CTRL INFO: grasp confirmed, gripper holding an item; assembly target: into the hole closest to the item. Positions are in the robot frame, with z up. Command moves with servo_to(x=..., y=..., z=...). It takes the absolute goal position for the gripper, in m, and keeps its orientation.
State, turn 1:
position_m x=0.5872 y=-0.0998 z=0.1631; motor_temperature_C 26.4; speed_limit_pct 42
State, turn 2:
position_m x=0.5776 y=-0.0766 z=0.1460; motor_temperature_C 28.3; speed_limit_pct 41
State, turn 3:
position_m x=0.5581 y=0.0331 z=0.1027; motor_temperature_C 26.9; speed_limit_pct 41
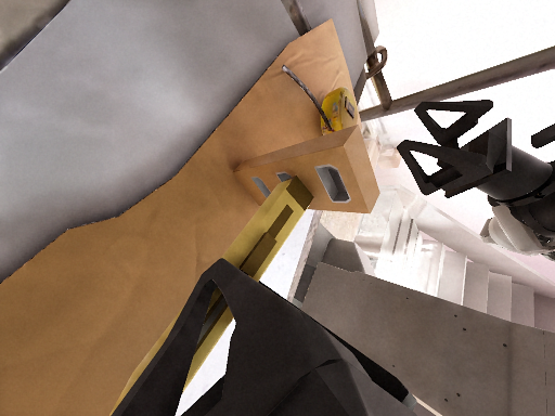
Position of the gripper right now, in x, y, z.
x=0.5581 y=0.0331 z=0.1027
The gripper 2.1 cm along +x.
servo_to(x=0.5791, y=0.0331, z=0.1027)
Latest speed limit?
41%
